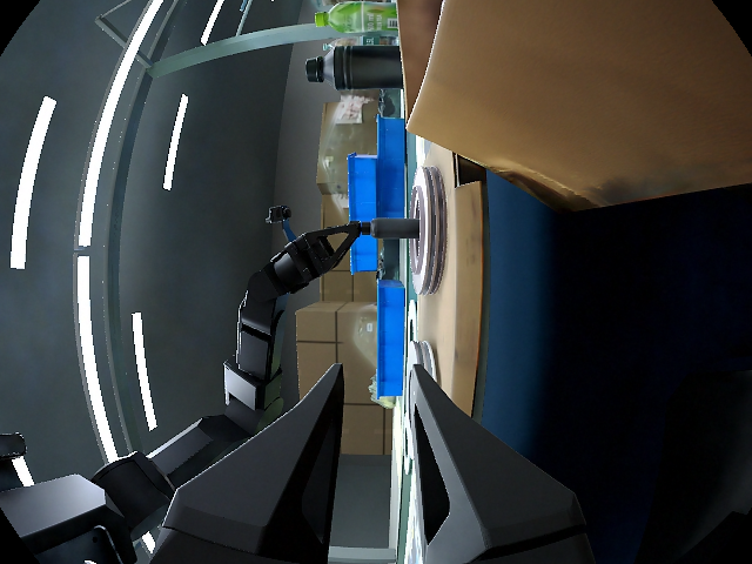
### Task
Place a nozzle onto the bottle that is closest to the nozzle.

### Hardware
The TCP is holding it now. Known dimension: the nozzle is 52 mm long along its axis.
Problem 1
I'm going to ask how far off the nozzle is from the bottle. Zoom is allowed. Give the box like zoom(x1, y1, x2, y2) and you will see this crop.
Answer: zoom(290, 150, 410, 270)
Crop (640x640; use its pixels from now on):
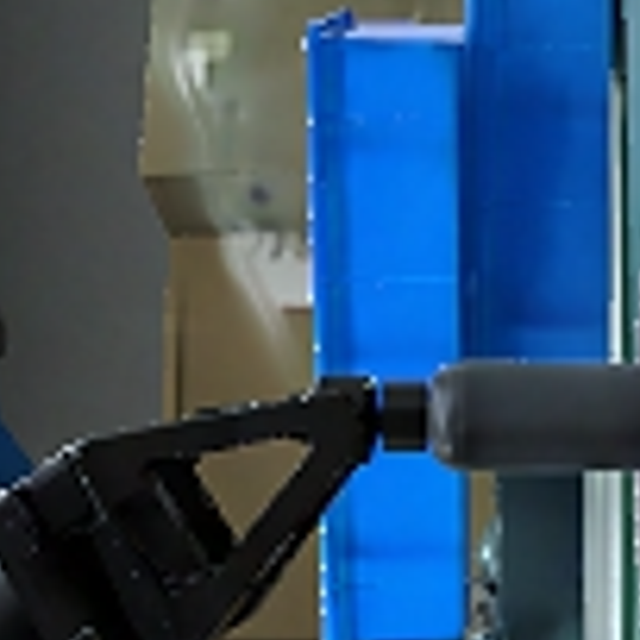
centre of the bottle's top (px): x=381, y=415
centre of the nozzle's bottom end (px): x=371, y=420
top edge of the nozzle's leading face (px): x=373, y=375
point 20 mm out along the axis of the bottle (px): x=311, y=415
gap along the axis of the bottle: 3 mm
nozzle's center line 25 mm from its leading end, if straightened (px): x=285, y=421
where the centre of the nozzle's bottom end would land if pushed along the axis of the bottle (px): x=382, y=420
